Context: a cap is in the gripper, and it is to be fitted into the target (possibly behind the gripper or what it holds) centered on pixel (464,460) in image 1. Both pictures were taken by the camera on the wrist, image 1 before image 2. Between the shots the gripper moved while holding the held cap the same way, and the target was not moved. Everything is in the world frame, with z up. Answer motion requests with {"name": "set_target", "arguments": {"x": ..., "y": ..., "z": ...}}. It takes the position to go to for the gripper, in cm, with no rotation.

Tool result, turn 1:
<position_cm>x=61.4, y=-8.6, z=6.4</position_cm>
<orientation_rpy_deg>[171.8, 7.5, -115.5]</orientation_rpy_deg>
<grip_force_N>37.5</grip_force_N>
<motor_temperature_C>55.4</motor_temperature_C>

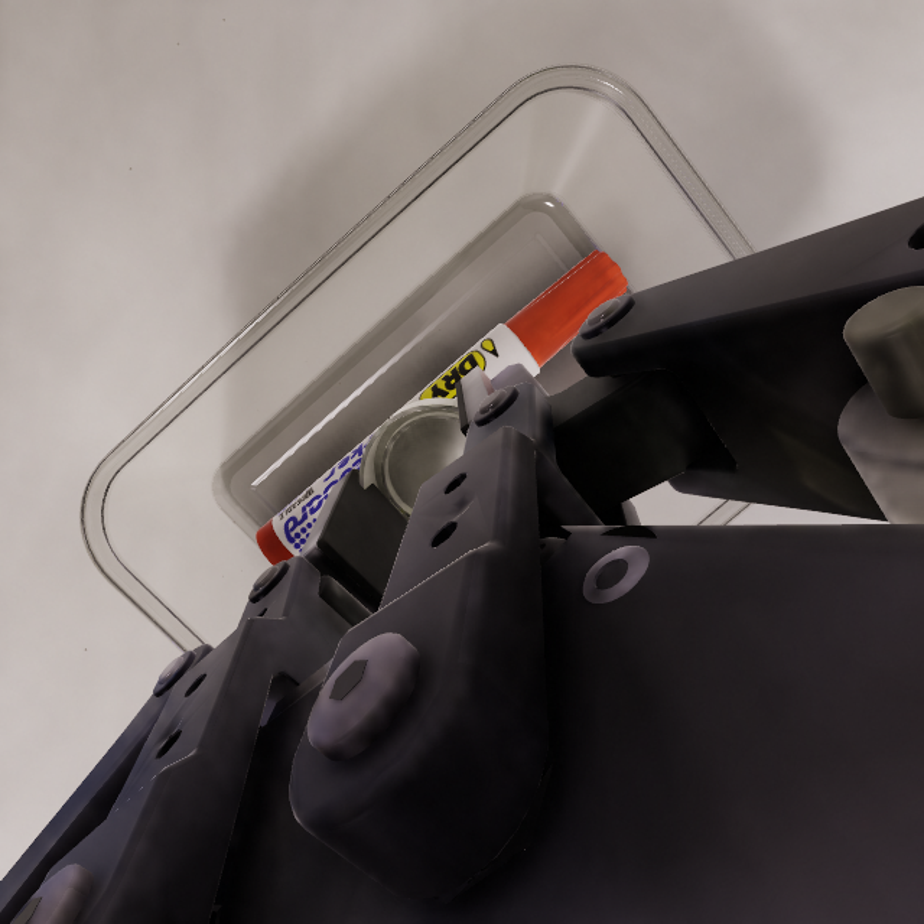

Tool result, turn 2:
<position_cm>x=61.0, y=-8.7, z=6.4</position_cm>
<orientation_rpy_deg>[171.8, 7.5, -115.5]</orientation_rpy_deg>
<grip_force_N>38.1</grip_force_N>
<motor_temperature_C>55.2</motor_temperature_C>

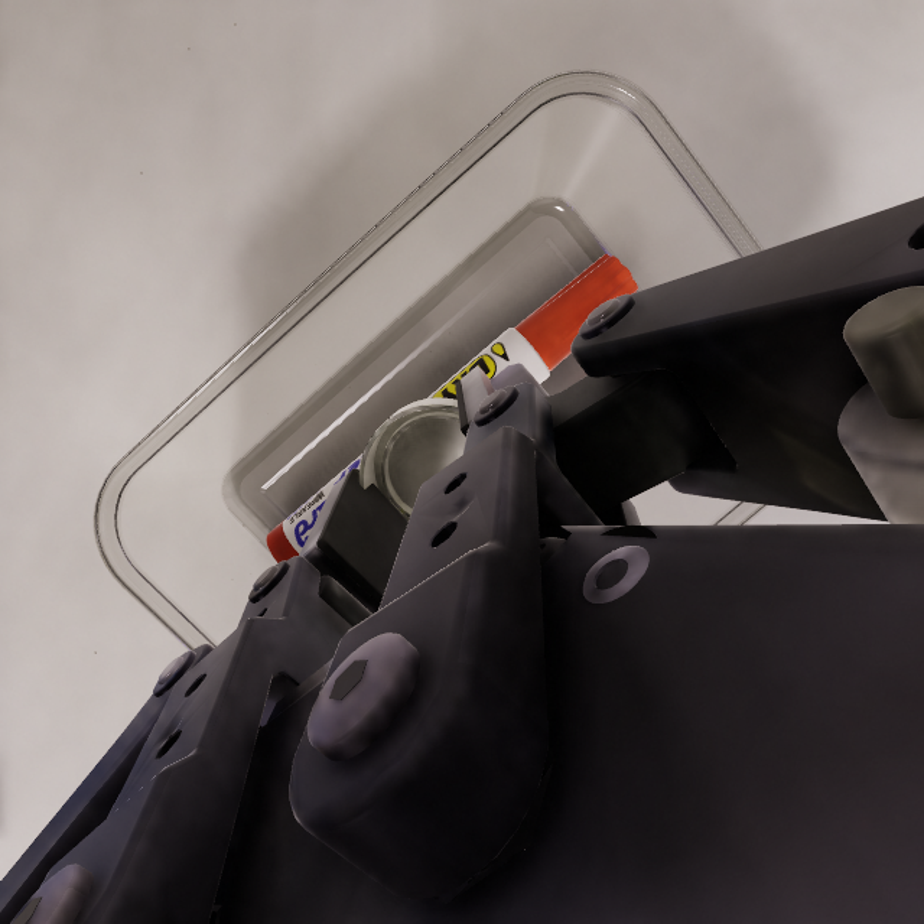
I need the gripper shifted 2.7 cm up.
{"name": "set_target", "arguments": {"x": 61.0, "y": -8.7, "z": 9.1}}

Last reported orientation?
[171.8, 7.5, -115.5]
